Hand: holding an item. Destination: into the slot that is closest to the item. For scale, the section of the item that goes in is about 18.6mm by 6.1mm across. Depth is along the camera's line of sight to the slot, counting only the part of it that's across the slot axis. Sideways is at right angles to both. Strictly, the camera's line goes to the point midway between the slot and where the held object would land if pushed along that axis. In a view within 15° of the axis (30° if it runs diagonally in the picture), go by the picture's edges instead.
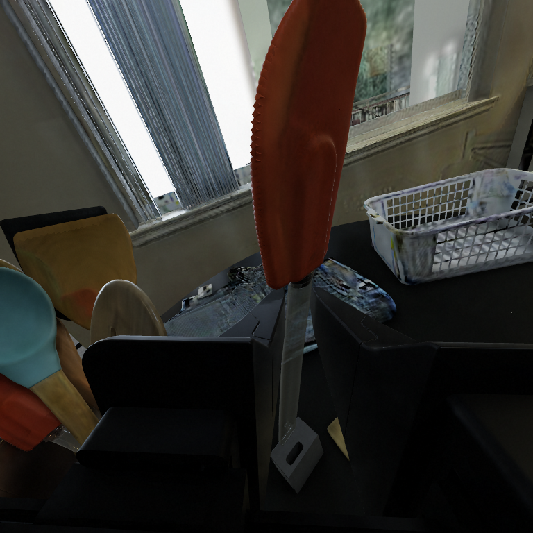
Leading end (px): (286, 435)
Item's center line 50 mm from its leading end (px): (289, 407)
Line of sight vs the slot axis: 21°
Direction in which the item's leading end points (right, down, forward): [0.02, 0.83, 0.56]
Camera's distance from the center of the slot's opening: 27.6 cm
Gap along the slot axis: 36.4 mm
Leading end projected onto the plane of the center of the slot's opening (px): (295, 452)
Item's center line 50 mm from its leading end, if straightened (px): (272, 405)
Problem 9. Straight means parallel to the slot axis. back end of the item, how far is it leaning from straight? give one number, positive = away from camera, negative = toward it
-8°
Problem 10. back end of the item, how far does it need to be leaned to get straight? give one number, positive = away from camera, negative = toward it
+8°
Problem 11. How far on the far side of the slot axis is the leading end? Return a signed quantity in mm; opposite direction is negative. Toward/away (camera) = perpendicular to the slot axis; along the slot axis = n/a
0.1
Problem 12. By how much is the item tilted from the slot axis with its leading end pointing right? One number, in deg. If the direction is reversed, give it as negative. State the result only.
-12
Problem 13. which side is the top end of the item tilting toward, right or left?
right
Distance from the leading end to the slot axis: 0.5 mm
